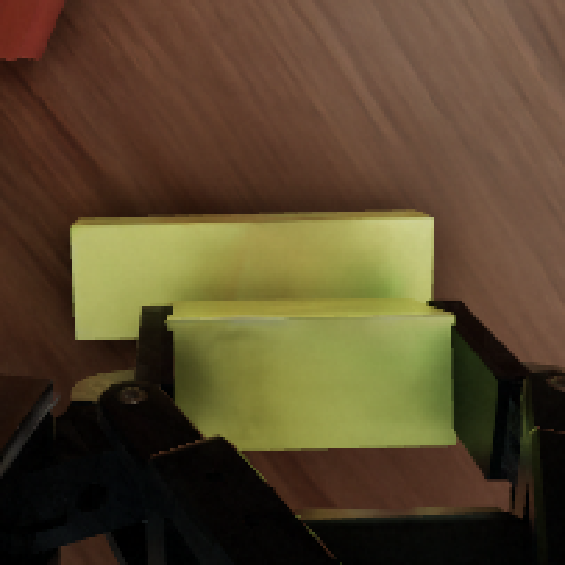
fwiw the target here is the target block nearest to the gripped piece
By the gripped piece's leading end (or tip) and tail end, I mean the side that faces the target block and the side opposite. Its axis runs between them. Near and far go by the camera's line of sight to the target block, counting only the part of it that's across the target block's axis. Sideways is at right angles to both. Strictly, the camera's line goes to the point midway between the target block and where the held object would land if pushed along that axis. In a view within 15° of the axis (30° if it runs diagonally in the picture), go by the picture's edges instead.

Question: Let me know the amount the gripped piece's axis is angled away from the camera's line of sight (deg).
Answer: 16°

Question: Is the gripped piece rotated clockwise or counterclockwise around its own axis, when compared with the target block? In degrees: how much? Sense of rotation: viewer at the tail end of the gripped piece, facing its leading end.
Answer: Clockwise, 1°

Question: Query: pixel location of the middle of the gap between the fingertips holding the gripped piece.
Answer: x=295, y=333

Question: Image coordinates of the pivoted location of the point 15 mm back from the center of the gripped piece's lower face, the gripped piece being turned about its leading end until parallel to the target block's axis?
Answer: x=299, y=377

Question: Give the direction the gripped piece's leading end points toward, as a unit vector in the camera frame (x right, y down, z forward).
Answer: [-0.02, -0.01, 1.00]

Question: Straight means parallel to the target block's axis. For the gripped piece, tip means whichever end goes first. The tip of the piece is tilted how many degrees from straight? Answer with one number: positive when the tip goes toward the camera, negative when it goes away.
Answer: -7°

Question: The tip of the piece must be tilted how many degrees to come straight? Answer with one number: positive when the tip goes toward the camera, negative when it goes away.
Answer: +7°

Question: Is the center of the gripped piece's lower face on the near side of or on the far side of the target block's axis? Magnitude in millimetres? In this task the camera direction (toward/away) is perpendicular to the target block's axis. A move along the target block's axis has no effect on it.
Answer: Far side, 20.1 mm

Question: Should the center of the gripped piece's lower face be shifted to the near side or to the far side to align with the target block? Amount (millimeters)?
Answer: Near side, 20.1 mm

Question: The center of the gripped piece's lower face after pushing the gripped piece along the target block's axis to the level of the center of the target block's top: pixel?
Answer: x=287, y=349

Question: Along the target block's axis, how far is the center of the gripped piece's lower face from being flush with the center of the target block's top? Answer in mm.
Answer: Unclear at this size: roughly 0 to 16 mm. A closer look would settle it.

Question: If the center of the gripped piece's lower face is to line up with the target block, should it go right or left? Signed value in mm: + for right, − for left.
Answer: -1.1

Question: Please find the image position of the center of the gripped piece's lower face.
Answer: x=289, y=354

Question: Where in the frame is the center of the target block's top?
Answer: x=253, y=279

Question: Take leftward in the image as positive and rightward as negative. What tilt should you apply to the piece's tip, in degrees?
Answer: -3°
